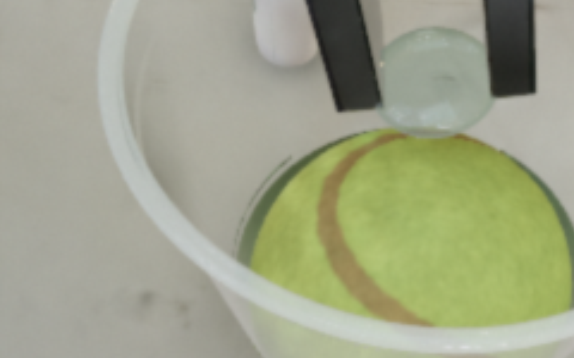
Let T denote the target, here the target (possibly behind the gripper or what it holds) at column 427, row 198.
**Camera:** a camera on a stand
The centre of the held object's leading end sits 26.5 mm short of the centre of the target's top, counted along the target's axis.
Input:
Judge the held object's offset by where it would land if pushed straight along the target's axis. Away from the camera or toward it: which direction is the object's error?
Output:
Away from the camera.
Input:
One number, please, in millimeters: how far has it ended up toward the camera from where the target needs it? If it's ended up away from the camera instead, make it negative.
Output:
-3 mm
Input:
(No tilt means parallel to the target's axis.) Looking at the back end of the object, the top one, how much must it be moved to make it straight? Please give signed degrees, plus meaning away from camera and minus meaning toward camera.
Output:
+3°
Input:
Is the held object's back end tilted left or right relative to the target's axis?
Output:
Left
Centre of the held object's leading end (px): [436, 92]
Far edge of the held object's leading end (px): [442, 44]
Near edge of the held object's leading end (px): [429, 143]
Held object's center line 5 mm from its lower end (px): [433, 73]
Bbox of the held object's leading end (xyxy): [373, 44, 498, 143]
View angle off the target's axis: 33 deg
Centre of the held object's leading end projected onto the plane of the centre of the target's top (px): [423, 182]
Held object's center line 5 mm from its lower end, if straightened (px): [438, 72]
